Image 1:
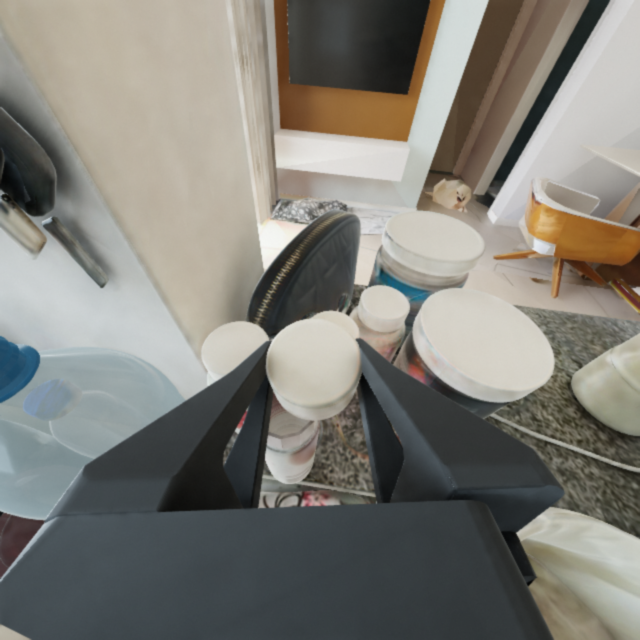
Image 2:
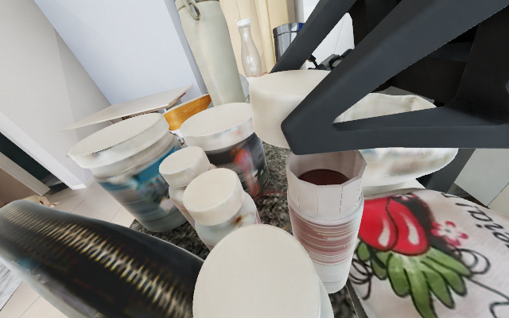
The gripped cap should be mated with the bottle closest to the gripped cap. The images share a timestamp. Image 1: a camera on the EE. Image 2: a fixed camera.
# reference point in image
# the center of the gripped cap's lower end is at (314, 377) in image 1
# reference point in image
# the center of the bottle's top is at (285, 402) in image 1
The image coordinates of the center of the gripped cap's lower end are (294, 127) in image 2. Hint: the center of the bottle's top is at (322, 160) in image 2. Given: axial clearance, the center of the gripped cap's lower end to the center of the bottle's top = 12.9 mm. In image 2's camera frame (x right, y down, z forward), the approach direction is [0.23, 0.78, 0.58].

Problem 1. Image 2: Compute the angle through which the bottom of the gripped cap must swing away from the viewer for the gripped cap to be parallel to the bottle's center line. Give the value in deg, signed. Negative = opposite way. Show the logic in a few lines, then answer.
If it were straight, the gripped cap would be seen about 63° from end-on
It's seen about 62° from end-on
Its rear end leans 63 - 62 = 1° toward the viewer, so its bottom points away from the viewer
So: -1

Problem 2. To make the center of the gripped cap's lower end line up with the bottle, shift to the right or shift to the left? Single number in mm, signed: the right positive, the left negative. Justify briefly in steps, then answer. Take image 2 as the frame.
Bottom at (294, 127), bottle at (322, 160)
Gap along the axis ≈ 12.9 mm
Pushed straight on, it lands at (296, 148)
Its miss has a component of 25.0 px to the left
Scale that way ≈ 2.13 px/mm
Offset = 25.0 / 2.13 = 11.7 mm
So: 11.7

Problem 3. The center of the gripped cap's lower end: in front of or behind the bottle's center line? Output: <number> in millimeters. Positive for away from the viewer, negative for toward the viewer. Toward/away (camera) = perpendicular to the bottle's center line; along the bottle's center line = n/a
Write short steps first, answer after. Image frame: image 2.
Image 2: bottom at (294, 127), bottle at (322, 160)
Image 1: bottom at (314, 377), bottle at (285, 402)
Let g be the gap along the axis, d the offset away from image 2's camera, and s the offset to the right in image 2
s ≈ -11.8 mm
In image 2 it looks 16.1 mm out along the axis: 0.78 g + 0.62 d + 0.06 s = 16.1
In image 1 it looks 15.4 mm across the axis (right is positive): 0.84 d - 0.54 s = 15.4
Solving: g = 13.0 mm, d = 10.7 mm
So: 10.7

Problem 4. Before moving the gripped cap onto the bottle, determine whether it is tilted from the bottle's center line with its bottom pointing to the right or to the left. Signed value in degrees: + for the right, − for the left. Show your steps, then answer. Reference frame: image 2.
Bottom at (294, 127)
20 mm back along its center line: (297, 83)
If it were straight, that would be at (290, 84)
The difference has a component of 6.7 px to the right
At about 2.51 px/mm, that's 6.7 / 2.51 = 2.7 mm
Its rear end leans asin(2.7 / 20) = 8° that way, so its bottom points to the left
So: -8
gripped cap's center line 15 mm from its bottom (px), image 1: (314, 364)
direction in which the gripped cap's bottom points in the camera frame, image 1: [0.00, 0.56, 0.83]
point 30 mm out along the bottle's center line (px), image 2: (323, 94)
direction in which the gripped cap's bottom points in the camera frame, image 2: [0.10, 0.78, 0.62]
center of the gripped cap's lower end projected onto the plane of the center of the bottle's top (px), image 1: (313, 389)

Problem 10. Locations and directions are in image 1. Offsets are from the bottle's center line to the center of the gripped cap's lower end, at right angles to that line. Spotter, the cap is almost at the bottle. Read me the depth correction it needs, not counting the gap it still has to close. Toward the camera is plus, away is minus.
+6.3 mm

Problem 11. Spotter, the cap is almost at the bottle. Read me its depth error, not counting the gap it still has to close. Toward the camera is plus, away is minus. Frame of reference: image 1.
-6.3 mm
